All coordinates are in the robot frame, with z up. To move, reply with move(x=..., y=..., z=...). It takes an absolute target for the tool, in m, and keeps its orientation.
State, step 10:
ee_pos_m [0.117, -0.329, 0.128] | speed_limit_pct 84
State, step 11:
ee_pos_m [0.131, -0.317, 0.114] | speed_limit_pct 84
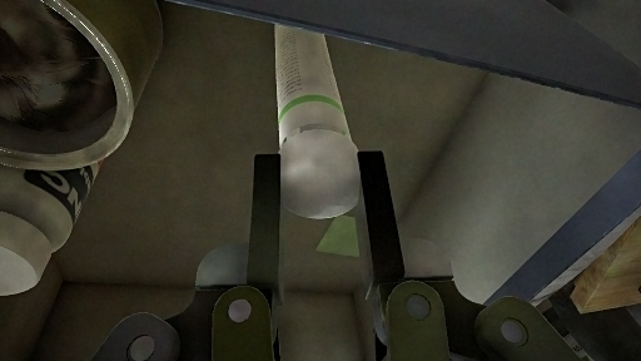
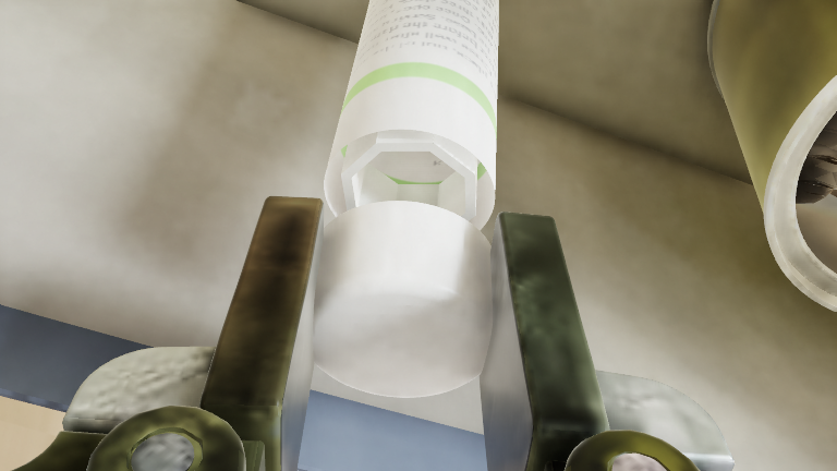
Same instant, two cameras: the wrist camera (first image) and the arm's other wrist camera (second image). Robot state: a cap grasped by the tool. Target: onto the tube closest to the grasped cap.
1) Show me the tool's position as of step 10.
[0.117, -0.329, 0.128]
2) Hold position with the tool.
move(x=0.131, y=-0.317, z=0.114)
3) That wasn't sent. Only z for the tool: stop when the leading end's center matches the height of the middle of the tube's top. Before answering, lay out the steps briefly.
Now at [0.131, -0.317, 0.114]
Move by [0.000, 0.000, -0.009]
x: 0.131 + 0.000 = 0.131
y: -0.317 + 0.000 = -0.317
z: 0.114 - 0.009 = 0.105
Final answer: move(x=0.131, y=-0.317, z=0.105)
